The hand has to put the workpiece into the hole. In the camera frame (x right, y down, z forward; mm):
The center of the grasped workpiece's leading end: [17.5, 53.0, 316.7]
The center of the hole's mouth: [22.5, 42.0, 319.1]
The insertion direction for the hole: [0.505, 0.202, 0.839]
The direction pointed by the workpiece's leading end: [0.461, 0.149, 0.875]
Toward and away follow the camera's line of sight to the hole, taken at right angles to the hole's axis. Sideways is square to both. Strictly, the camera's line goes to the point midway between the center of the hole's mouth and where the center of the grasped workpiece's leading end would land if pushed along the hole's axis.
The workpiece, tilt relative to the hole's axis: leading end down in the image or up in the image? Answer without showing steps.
Up

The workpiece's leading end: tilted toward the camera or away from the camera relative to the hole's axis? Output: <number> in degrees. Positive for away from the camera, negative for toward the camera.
3.4

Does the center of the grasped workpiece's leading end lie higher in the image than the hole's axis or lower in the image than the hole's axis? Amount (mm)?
Lower, 12 mm

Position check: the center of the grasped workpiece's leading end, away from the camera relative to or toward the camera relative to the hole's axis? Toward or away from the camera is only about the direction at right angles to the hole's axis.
Away
